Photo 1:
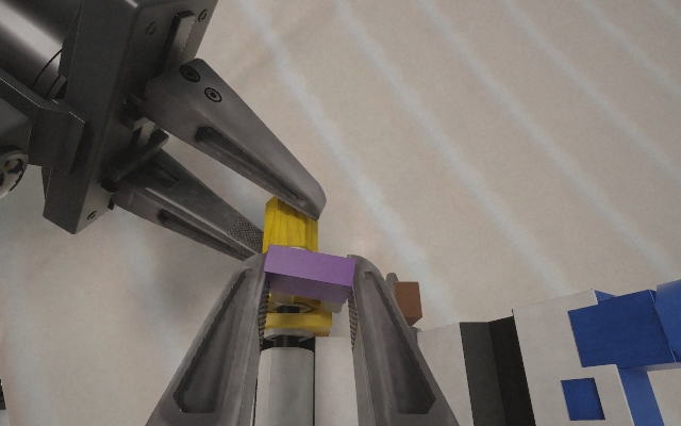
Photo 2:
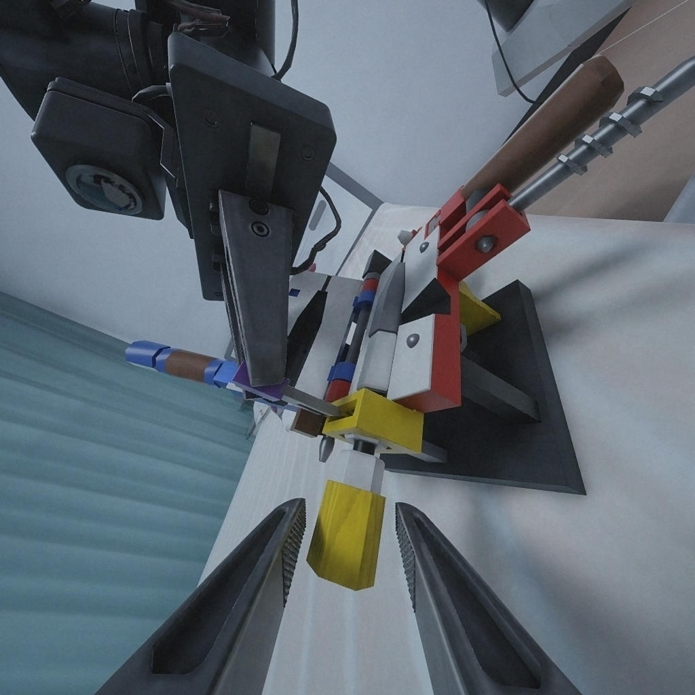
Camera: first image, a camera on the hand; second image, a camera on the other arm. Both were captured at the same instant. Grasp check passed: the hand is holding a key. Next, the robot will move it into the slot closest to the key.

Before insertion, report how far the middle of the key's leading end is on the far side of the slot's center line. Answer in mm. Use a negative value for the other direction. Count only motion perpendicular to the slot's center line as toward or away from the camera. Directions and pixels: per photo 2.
+6.6
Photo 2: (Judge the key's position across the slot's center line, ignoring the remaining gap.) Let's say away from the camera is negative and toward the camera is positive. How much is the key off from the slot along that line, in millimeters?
-6.6 mm
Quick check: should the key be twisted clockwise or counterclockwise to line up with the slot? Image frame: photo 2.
counterclockwise
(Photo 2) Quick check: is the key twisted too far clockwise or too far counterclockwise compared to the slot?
clockwise
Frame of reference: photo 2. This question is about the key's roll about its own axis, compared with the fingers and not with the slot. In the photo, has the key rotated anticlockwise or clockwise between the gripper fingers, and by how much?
It has rotated 8.9° clockwise between the fingers.
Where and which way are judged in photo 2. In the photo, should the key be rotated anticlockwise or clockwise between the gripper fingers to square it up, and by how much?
It should be rotated 8.9° anticlockwise between the fingers.
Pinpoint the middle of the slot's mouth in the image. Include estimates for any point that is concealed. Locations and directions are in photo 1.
[287, 305]
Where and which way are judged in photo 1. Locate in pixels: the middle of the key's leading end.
[306, 304]
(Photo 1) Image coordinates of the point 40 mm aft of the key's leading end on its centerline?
[310, 268]
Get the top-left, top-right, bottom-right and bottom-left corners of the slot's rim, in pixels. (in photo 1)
[252, 296], [322, 296], [322, 314], [251, 314]
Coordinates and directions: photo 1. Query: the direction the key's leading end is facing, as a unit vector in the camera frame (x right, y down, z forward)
[-0.09, 0.44, 0.89]
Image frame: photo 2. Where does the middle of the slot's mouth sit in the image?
[341, 411]
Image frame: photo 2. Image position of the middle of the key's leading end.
[332, 413]
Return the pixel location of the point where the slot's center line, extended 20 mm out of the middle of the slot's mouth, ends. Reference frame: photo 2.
[297, 393]
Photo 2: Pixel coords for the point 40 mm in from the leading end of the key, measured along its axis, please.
[245, 376]
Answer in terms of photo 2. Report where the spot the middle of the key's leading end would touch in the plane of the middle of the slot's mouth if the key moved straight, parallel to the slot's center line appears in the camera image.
[334, 414]
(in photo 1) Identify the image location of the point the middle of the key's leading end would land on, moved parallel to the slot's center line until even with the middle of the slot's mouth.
[306, 305]
